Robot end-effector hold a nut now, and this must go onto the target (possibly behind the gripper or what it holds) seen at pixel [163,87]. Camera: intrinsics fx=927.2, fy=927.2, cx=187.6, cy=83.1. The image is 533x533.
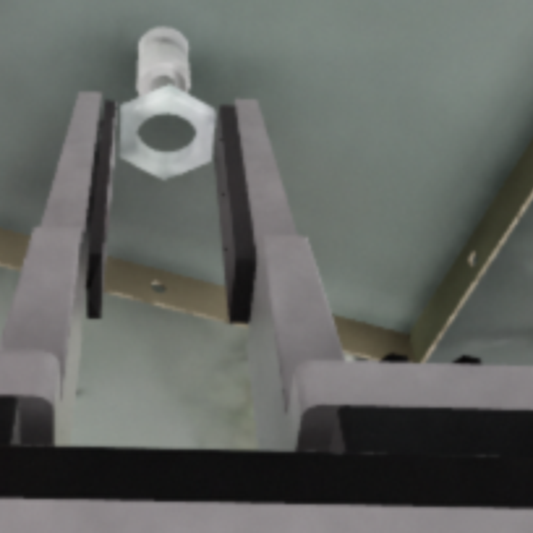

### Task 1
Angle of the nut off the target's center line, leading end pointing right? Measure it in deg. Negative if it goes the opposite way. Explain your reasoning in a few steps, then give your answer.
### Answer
Leading end at (166, 127)
10 mm back along its center line: (166, 160)
If it were straight, that would be at (167, 157)
The difference has a component of 1.0 px left
At about 5.64 px/mm, that's 1.0 / 5.64 = 0.2 mm
Its back end leans asin(0.2 / 10) = 1° that way, so its leading end points right
Answer: 1

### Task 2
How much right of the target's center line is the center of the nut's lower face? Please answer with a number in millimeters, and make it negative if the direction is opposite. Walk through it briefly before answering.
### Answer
Leading end at (166, 127), target at (163, 87)
Gap along the axis ≈ 20.5 mm
Pushed straight on, it lands at (166, 75)
Its miss has a component of 2.8 px right
Scale that way ≈ 4.84 px/mm
Offset = 2.8 / 4.84 = 0.6 mm
Answer: 0.6

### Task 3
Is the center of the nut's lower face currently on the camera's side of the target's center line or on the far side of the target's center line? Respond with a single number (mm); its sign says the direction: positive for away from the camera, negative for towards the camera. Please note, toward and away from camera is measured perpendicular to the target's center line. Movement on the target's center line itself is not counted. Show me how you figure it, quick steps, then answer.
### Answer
Leading end at (166, 127), target at (163, 87)
Gap along the axis ≈ 20.5 mm
Pushed straight on, it lands at (166, 75)
Its miss has a component of 11.9 px towards the camera
Scale that way ≈ 4.24 px/mm
Offset = 11.9 / 4.24 = 2.8 mm
Answer: -2.8

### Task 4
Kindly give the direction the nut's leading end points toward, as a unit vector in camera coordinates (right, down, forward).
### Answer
[-0.01, -0.53, 0.85]

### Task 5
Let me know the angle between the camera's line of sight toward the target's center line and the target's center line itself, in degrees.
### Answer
29 deg

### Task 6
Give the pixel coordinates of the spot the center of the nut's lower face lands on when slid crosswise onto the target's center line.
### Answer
(163, 140)

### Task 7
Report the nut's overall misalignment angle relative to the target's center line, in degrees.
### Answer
3 deg
